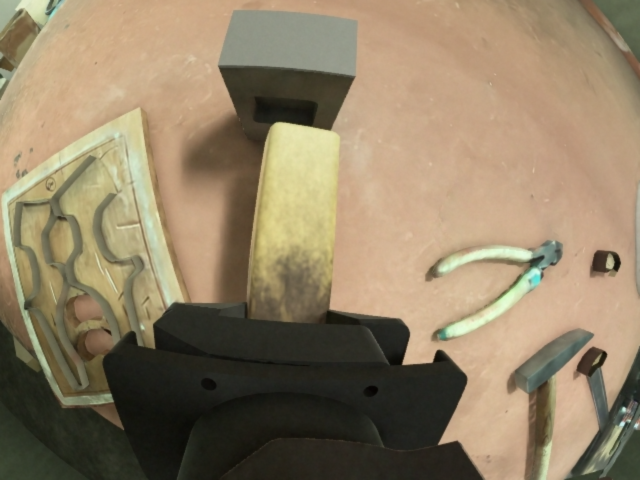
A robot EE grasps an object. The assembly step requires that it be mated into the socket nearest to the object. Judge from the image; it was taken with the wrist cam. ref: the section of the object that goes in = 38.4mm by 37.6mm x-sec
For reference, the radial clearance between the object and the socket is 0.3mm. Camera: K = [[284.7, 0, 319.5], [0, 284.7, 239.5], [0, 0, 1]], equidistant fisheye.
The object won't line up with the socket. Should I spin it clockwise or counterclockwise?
Spin it 9° counterclockwise.

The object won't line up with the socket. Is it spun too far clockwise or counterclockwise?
It's spun 9° too far clockwise.

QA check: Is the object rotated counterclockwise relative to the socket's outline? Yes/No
No

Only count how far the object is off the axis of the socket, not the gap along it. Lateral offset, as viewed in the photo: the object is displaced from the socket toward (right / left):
Right

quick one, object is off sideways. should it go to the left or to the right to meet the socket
to the left
